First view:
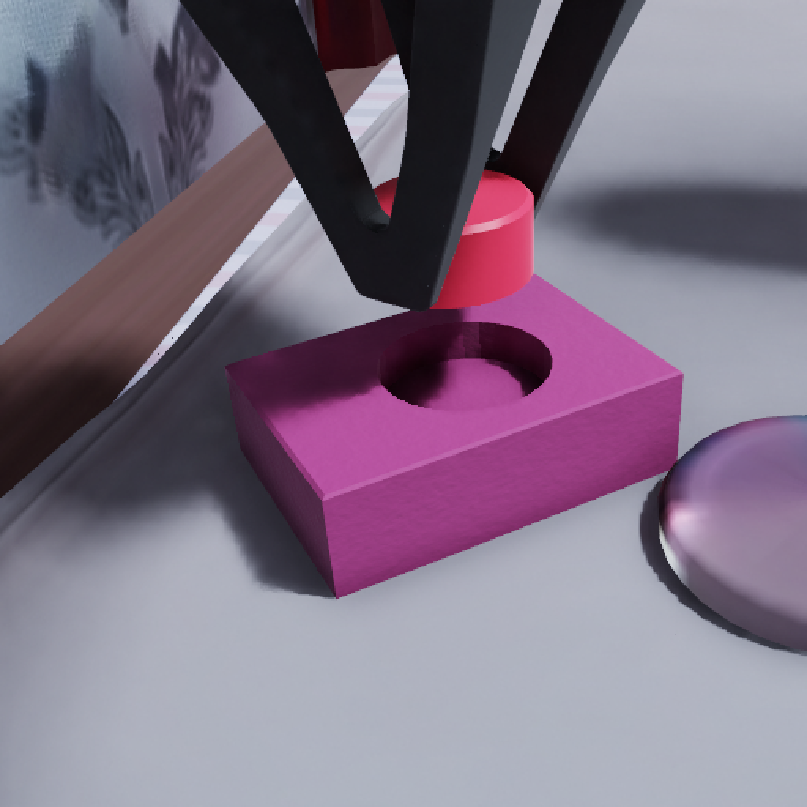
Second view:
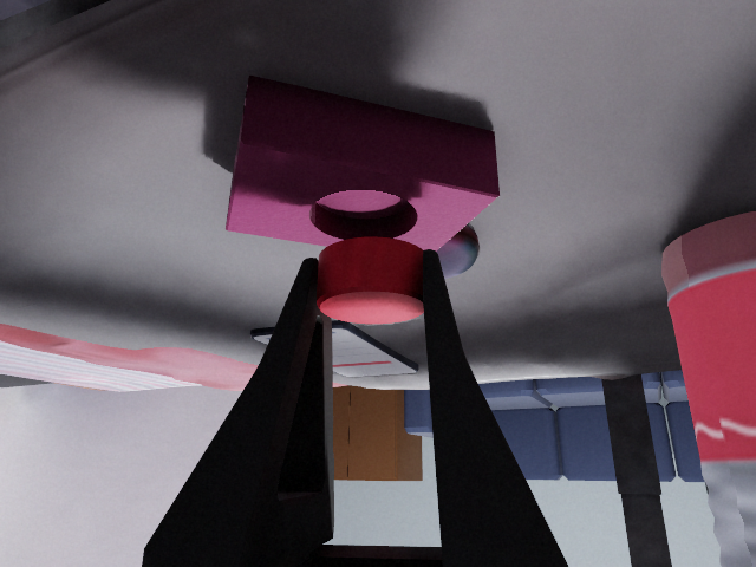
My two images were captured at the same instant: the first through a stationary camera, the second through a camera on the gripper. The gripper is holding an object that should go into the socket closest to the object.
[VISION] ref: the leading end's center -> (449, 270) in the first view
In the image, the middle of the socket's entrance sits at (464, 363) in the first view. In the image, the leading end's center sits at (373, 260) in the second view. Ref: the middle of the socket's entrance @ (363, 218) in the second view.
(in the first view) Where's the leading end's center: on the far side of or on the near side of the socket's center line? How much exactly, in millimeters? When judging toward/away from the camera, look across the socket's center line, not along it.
6 mm to the far side
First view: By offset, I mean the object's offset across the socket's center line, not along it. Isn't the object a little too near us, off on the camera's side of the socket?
No
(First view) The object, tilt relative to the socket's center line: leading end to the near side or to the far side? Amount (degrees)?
0 degrees
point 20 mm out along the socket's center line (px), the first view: (458, 262)
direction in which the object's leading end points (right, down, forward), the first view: [0.07, 0.84, 0.53]
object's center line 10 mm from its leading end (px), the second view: (372, 295)
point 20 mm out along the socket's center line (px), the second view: (361, 281)
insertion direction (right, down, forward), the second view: [0.01, -0.93, 0.36]
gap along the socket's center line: 16 mm
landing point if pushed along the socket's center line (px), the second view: (374, 209)
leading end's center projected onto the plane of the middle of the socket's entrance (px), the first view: (454, 347)
